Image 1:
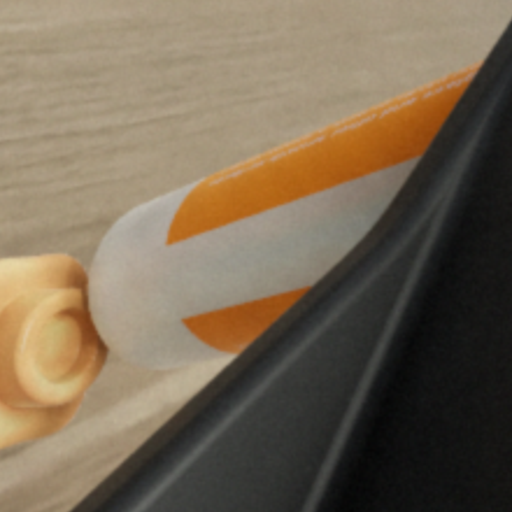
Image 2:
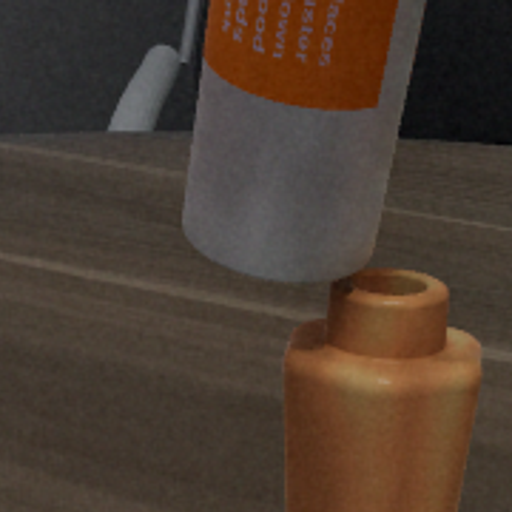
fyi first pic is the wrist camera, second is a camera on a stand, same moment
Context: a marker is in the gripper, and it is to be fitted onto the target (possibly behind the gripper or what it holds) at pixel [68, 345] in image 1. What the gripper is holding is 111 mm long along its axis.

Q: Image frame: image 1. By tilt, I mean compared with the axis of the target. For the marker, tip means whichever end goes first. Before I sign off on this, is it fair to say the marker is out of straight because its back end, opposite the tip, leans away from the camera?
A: No
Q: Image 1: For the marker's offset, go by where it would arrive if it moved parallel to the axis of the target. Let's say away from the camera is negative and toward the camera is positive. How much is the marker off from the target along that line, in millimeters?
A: -8.8 mm
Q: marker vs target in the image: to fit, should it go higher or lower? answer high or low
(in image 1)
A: low
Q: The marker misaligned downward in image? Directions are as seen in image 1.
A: No
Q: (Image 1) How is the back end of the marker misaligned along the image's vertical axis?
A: Tilted up
